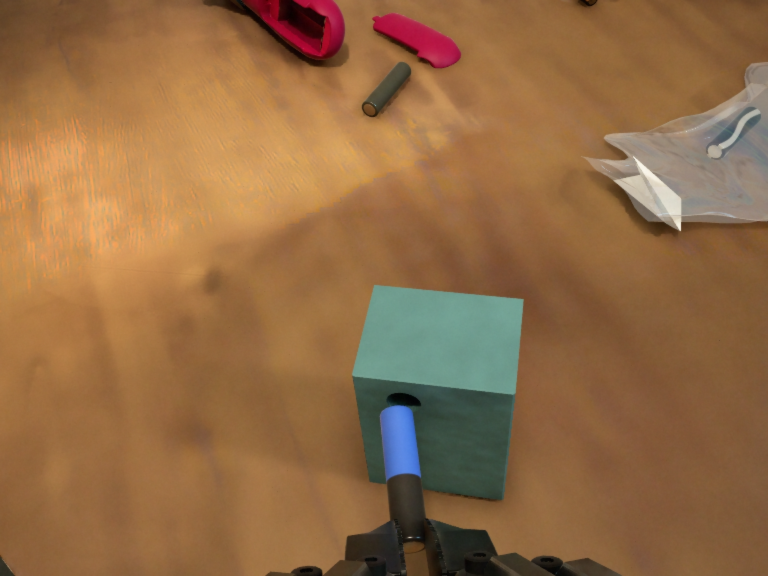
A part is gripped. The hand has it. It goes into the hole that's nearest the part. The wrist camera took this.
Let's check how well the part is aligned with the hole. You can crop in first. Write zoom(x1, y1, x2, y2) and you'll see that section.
zoom(330, 350, 520, 540)
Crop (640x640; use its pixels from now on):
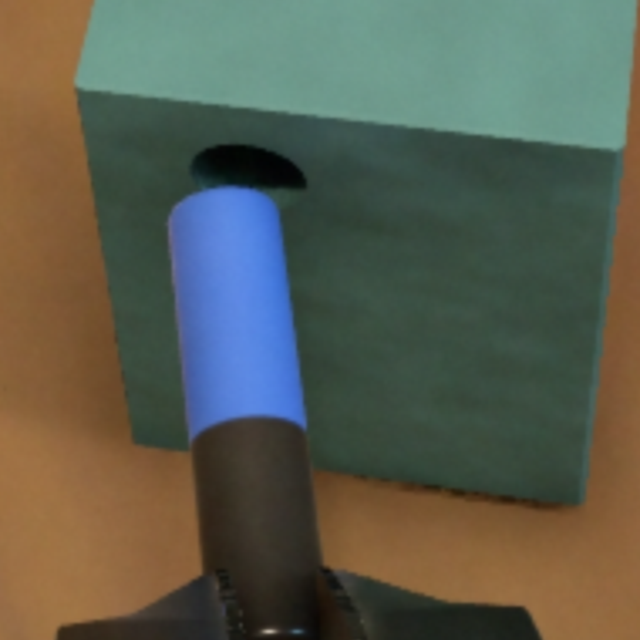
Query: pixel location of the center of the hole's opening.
(248, 177)
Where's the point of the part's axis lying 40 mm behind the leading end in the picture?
(268, 615)
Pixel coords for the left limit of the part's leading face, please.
(167, 206)
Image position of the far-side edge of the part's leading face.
(216, 233)
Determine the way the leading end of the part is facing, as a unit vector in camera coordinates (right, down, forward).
[-0.09, -0.76, 0.65]
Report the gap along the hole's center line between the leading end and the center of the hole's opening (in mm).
5.0 mm
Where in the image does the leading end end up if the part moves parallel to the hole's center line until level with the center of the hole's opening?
(230, 159)
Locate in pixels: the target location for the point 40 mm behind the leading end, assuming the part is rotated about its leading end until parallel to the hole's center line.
(141, 610)
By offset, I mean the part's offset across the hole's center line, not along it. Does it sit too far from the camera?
No.
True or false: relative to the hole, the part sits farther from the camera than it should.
False
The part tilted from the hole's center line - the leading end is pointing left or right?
Left
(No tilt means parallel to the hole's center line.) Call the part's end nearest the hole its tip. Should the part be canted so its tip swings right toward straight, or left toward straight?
Right
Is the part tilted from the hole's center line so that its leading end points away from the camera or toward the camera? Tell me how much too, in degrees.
Away, 1 degree
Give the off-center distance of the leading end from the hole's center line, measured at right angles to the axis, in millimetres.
3.2 mm
